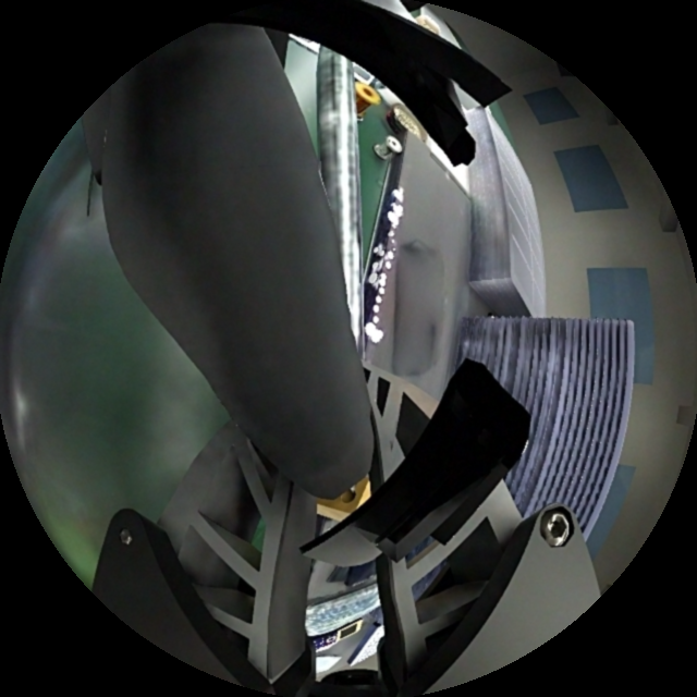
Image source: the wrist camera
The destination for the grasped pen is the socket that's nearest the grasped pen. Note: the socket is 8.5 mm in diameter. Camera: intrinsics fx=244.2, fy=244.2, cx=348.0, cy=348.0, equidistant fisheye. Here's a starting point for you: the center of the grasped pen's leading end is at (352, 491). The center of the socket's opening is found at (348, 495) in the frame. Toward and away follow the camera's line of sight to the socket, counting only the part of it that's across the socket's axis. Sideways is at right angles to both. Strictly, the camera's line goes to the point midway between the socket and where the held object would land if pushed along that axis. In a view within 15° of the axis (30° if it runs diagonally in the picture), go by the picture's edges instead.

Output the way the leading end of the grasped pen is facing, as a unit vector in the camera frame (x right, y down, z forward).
[0.04, 0.90, 0.43]
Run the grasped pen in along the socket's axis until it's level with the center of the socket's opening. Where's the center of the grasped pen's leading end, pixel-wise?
(355, 494)
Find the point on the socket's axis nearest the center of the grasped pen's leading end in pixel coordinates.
(345, 493)
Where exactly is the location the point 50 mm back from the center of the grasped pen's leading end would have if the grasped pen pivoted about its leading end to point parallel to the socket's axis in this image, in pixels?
(292, 432)
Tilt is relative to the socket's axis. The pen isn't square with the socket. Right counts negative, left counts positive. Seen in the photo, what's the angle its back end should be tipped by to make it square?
21°
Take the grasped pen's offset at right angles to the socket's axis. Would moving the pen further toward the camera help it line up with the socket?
No
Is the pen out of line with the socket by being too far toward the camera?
Yes
